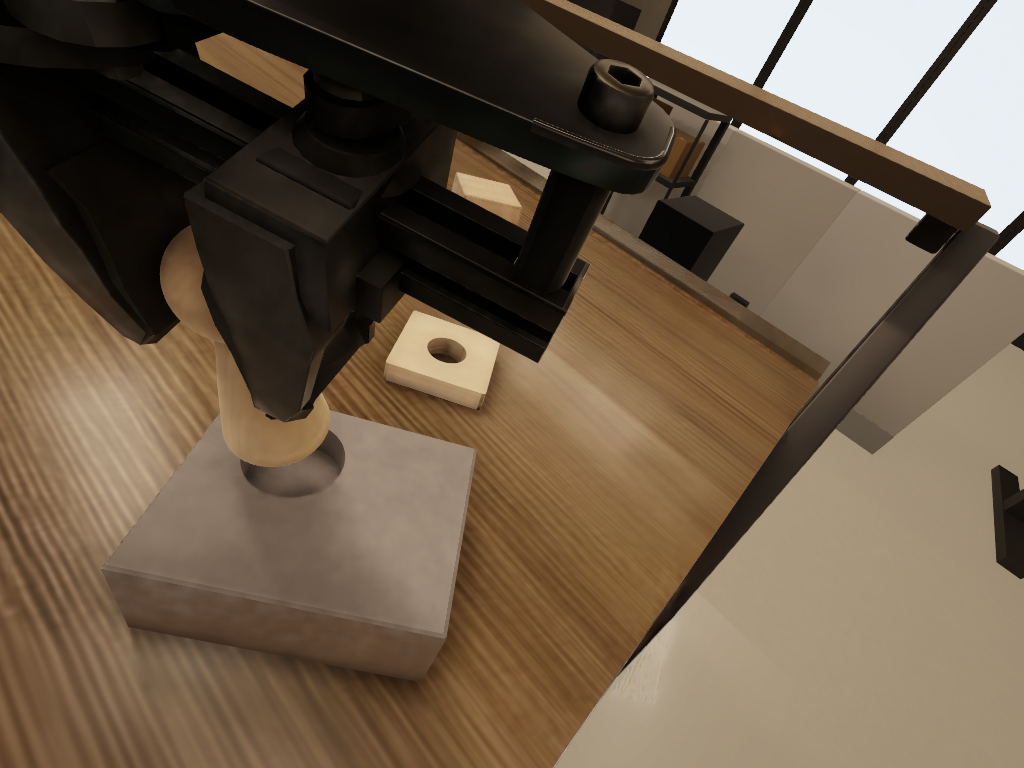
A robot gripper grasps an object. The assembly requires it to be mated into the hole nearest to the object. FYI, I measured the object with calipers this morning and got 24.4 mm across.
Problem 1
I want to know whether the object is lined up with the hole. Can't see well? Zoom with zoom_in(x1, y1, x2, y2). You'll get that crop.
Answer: zoom_in(120, 320, 360, 560)
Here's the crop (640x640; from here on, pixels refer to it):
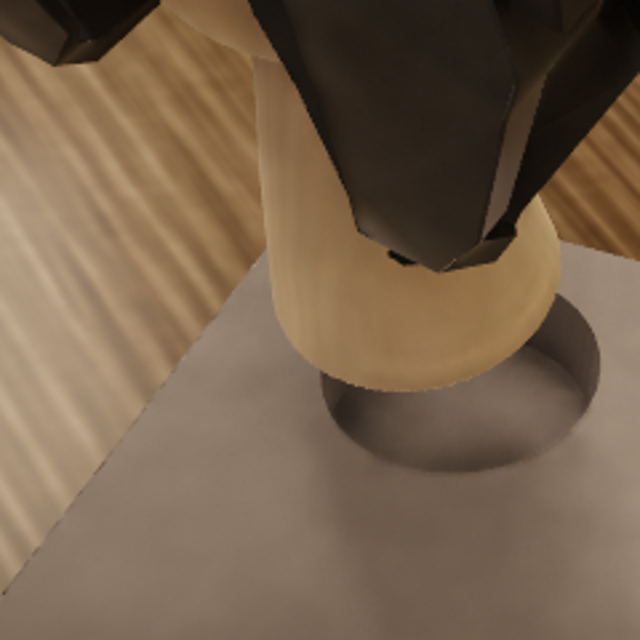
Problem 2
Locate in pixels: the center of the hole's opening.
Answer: (466, 364)
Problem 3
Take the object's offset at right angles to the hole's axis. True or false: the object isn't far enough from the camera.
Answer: True
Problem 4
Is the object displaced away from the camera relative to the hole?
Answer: No
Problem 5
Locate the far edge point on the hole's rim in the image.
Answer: (467, 268)
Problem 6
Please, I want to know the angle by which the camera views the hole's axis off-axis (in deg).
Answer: 38 degrees
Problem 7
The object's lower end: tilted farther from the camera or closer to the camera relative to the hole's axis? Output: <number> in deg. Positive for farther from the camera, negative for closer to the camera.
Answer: 14
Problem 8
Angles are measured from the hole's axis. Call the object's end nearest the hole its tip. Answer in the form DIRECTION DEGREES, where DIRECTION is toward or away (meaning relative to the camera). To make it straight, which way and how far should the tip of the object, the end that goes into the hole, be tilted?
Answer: toward 14
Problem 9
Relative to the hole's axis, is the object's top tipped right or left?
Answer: Left
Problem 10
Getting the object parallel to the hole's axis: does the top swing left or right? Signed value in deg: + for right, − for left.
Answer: 7
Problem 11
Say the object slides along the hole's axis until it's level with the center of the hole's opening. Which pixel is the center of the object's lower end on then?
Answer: (421, 379)
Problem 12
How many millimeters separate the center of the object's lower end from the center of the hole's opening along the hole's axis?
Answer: 17 mm
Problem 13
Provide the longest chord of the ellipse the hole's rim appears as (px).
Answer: 280 px
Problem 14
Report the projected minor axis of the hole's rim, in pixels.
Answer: 203 px
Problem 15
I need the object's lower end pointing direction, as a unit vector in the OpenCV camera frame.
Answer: [-0.26, 0.52, 0.81]
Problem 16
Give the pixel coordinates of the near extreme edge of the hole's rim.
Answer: (465, 472)
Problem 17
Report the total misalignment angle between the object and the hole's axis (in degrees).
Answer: 16 degrees
